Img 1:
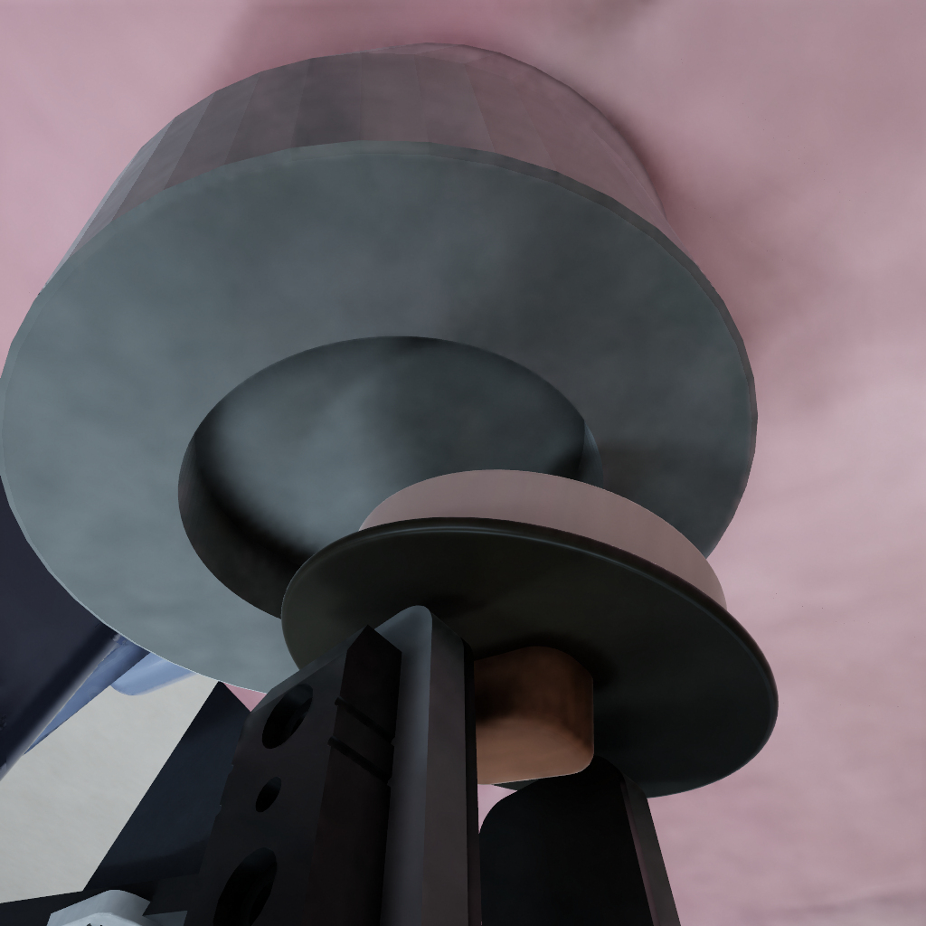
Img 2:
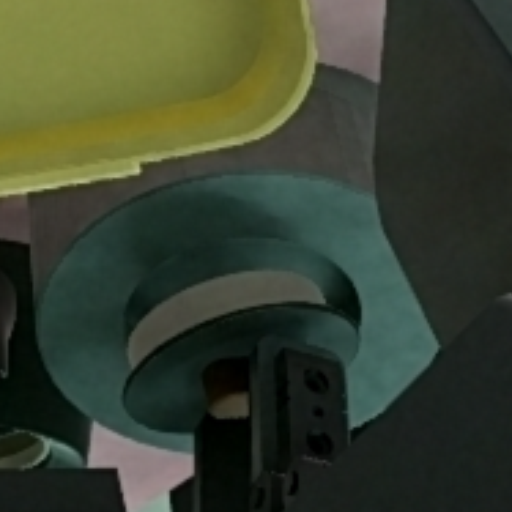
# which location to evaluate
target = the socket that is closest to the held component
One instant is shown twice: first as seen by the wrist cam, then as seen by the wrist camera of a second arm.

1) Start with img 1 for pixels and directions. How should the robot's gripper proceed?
Tilt the held component's back end 19° to the right, pivoting on its leading end. Move the held component 17 mm to the left and 4 mm toward the viewer. Then slide it straight in.
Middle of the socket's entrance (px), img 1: (397, 515)
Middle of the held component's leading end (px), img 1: (530, 599)
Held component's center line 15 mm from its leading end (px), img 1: (510, 700)
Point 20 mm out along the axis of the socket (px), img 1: (401, 628)
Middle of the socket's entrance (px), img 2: (241, 322)
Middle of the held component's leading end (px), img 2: (224, 323)
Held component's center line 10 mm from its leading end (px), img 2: (237, 359)
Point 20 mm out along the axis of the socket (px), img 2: (252, 383)
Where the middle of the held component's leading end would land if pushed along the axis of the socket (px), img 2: (216, 278)
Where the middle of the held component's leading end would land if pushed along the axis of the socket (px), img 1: (514, 519)
